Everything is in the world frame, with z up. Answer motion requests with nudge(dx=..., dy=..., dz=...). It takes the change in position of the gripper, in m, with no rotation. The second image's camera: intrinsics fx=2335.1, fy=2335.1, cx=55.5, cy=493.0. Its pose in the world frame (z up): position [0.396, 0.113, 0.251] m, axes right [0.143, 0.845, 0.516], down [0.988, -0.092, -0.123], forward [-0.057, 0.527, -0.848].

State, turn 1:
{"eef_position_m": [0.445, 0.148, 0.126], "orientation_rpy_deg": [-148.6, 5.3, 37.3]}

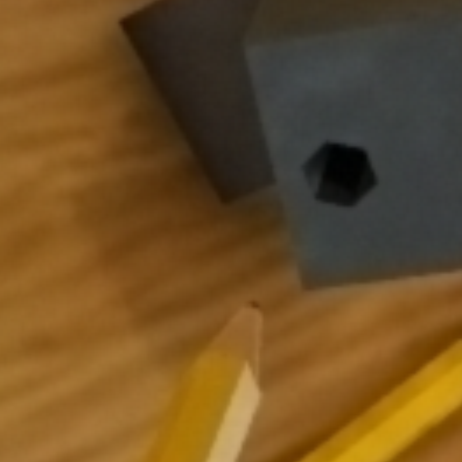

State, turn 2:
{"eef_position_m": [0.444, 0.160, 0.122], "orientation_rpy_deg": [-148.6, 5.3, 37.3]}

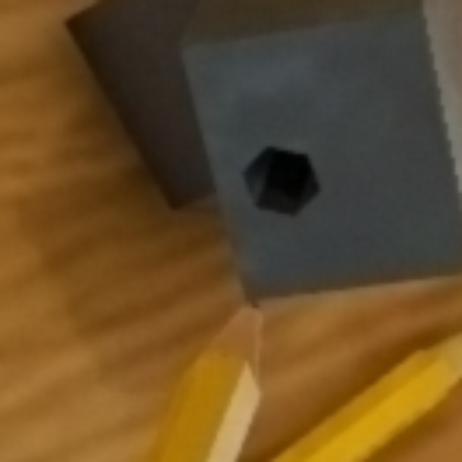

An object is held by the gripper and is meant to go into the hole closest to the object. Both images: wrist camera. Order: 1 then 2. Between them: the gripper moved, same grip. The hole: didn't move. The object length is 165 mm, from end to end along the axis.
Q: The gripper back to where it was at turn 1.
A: nudge(dx=0.001, dy=-0.012, dz=0.004)
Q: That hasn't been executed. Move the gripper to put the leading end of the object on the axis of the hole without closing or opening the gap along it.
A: nudge(dx=-0.001, dy=-0.001, dz=-0.001)
